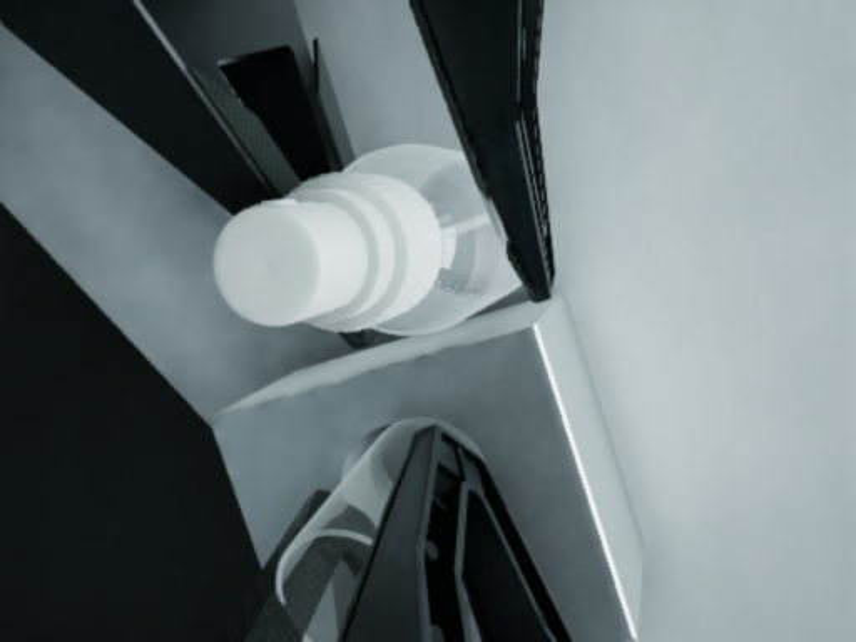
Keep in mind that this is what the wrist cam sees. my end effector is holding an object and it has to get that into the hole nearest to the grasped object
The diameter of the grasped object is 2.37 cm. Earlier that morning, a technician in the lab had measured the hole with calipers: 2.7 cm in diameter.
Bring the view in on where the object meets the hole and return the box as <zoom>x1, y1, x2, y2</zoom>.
<zoom>290, 282, 650, 642</zoom>
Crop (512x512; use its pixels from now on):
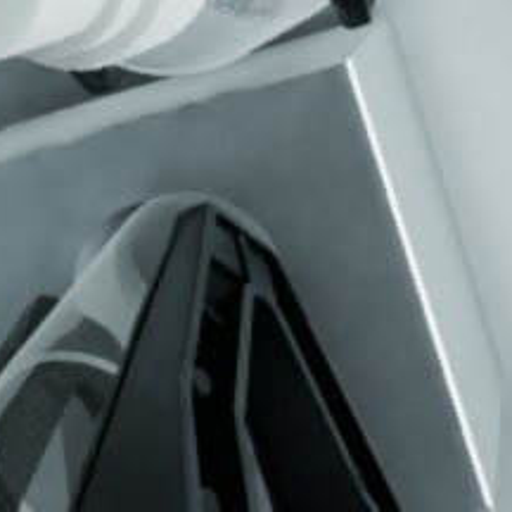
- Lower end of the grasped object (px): x=197, y=274
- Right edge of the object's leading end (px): x=284, y=284
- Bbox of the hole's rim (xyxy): [74, 201, 259, 388]
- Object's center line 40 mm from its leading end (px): x=81, y=450
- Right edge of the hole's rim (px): x=260, y=305
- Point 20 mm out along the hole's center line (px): x=118, y=353
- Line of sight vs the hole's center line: 27°
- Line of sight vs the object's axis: 33°
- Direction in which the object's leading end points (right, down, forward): [0.30, -0.29, 0.91]
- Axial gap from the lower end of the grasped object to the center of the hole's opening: 4.5 mm
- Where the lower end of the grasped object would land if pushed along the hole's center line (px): x=206, y=263
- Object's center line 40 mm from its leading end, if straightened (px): x=93, y=405
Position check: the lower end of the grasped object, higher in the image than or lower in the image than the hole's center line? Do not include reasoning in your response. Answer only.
Higher
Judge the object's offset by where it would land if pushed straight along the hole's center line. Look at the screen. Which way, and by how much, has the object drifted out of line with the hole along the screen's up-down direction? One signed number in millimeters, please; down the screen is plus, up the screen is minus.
-5.2 mm
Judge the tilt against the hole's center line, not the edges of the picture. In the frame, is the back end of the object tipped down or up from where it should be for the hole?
down
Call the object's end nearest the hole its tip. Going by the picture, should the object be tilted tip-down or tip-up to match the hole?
tip-down
